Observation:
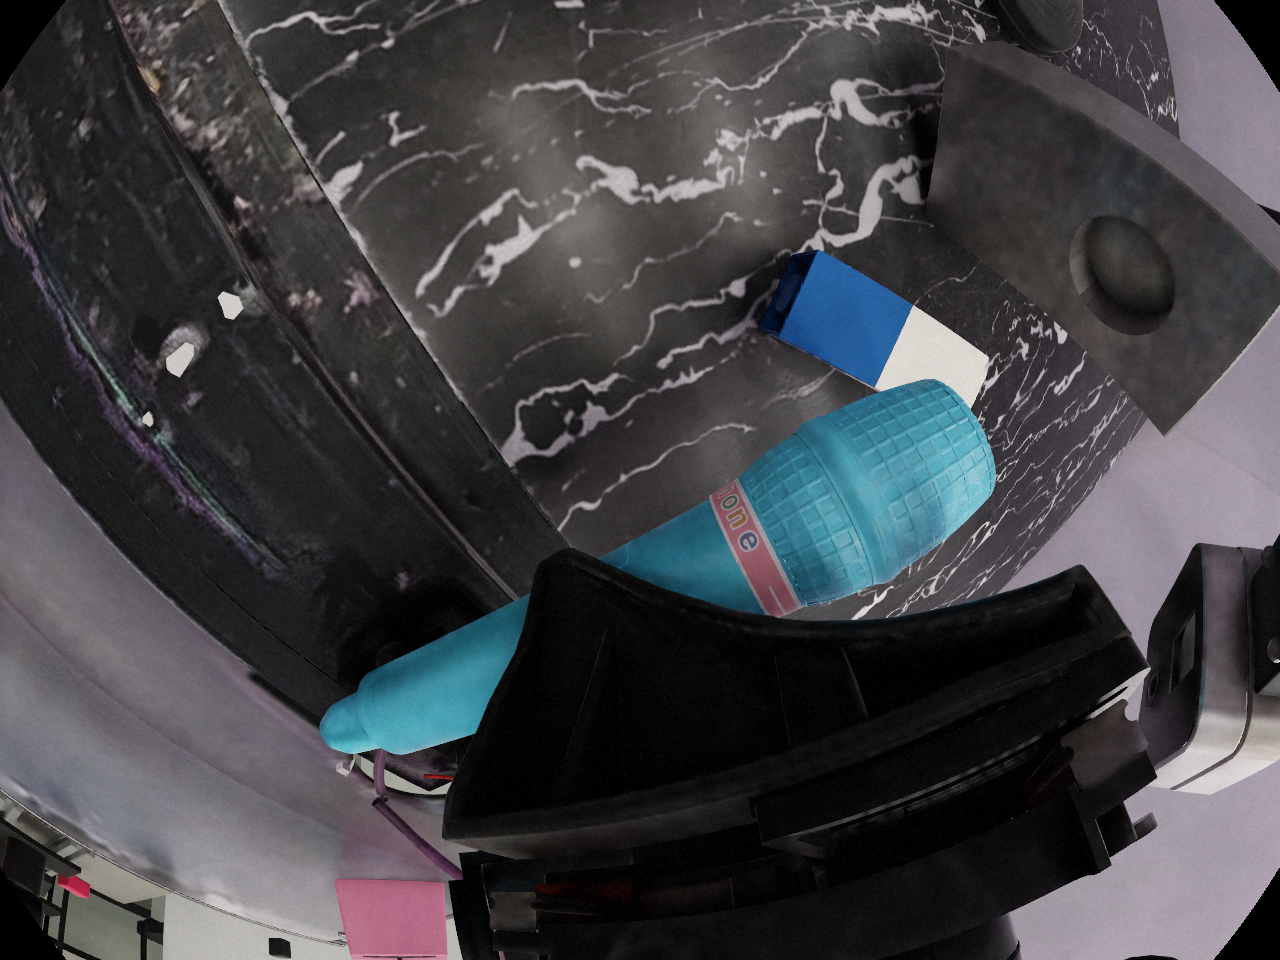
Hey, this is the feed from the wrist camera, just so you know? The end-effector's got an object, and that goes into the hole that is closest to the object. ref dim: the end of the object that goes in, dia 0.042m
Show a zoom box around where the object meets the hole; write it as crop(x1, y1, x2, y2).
crop(500, 70, 1270, 840)
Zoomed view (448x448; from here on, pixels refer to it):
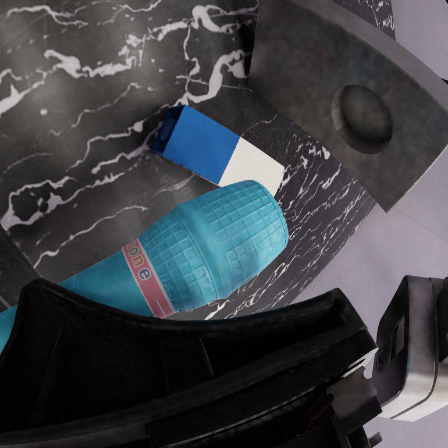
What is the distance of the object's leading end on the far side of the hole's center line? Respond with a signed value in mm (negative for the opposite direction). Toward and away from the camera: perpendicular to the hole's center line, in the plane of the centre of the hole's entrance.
14.7
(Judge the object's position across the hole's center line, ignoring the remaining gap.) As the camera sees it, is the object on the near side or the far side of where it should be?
the far side
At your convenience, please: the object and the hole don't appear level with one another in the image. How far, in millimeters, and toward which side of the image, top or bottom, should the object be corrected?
Toward the top, 3.1 mm
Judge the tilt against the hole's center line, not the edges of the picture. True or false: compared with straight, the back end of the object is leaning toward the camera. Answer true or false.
false
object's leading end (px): (268, 212)
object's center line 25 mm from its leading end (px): (224, 238)
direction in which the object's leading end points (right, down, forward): [0.87, -0.47, -0.18]
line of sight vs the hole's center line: 30.7 degrees
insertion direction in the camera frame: [0.84, -0.53, 0.05]
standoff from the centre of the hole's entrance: 93.1 mm
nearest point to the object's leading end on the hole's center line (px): (278, 194)
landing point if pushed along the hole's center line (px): (351, 137)
